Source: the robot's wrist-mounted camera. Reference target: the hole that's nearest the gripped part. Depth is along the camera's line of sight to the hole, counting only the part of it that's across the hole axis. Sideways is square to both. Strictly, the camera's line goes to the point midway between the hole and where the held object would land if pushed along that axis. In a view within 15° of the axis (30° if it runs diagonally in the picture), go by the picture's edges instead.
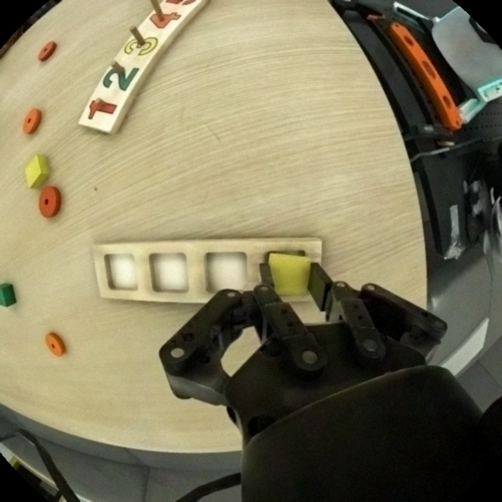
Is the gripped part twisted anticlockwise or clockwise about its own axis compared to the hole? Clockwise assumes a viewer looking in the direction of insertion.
clockwise
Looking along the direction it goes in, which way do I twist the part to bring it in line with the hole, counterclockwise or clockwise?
Twist it 8° counterclockwise.
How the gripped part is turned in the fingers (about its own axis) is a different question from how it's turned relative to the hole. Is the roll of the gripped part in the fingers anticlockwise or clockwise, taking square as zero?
clockwise
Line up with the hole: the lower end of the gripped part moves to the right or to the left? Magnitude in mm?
right, 0.4 mm
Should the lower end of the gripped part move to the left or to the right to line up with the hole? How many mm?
right, 0.4 mm
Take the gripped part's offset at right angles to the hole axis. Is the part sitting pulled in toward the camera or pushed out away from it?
Pulled in toward the camera, 2.3 mm.
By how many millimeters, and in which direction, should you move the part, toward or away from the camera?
2.3 mm away from the camera
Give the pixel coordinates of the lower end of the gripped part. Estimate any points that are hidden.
(286, 272)
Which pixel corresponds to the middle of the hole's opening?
(286, 272)
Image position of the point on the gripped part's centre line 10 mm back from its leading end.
(289, 276)
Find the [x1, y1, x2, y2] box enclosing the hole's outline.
[265, 250, 308, 292]
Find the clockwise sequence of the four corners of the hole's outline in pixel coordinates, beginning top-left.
(265, 251), (308, 250), (306, 291), (265, 292)
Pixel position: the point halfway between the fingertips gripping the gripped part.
(287, 273)
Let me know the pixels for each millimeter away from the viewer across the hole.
1.1
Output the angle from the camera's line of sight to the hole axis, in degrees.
18 degrees
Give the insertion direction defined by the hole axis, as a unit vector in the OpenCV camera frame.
[0.00, -0.17, 0.98]
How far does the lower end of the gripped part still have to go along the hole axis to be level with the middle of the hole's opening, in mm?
Unclear at this size: about 4 to 23 mm. A closer look would settle it.
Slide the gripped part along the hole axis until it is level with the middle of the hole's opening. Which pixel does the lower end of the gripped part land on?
(285, 269)
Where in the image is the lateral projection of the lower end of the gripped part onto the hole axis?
(288, 274)
